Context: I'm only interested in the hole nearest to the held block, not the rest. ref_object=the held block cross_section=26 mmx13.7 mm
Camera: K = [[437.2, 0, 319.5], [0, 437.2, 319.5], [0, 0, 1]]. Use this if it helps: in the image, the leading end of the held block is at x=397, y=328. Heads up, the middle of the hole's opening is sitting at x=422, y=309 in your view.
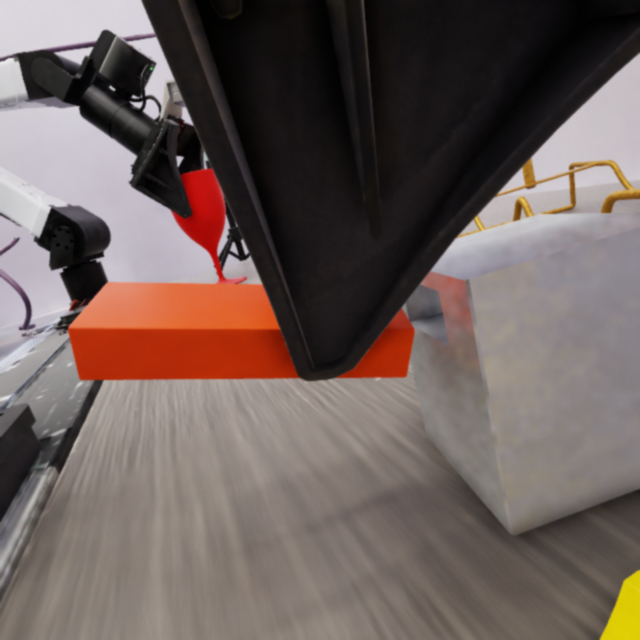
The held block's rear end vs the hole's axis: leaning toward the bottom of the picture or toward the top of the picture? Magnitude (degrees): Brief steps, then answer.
Leading end at x=397, y=328
50 mm back along its center line: x=204, y=327
If it were straight, that would be at x=212, y=386
The difference has a component of 58.1 px toward the top of the picture
At about 3.96 px/mm, that's 58.1 / 3.96 = 14.7 mm
Its rear end leans asin(14.7 / 50) = 17° that way, so its leading end points toward the bottom of the picture
Final answer: Up, 17°

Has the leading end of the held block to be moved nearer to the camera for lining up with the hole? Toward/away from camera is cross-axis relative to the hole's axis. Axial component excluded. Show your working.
Leading end at x=397, y=328, hole at x=422, y=309
Gap along the axis ≈ 9.6 mm
Pushed straight in, it lands at x=431, y=318
Its miss has a component of 5.6 px nearer to the camera
Scale that way ≈ 1.25 px/mm
Offset = 5.6 / 1.25 = 4.5 mm
Final answer: No

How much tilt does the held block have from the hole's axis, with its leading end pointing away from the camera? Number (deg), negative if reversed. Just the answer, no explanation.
2

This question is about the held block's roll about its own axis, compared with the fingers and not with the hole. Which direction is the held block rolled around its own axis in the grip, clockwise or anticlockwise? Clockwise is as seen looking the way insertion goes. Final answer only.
Anticlockwise

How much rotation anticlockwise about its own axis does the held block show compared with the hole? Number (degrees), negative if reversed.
-14

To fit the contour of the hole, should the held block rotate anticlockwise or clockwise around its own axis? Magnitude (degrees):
Anticlockwise, 14°

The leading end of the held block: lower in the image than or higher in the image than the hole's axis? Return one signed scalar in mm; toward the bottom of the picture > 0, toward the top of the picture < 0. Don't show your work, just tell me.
3.1

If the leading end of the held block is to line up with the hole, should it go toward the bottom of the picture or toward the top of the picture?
Up

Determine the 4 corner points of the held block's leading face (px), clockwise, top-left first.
x=389, y=285, x=416, y=329, x=407, y=378, x=383, y=328

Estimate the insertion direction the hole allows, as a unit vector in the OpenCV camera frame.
[0.95, -0.29, 0.10]

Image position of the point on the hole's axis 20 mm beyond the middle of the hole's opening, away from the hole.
x=354, y=330

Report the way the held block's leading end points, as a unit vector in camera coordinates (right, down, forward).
[0.99, 0.01, 0.11]
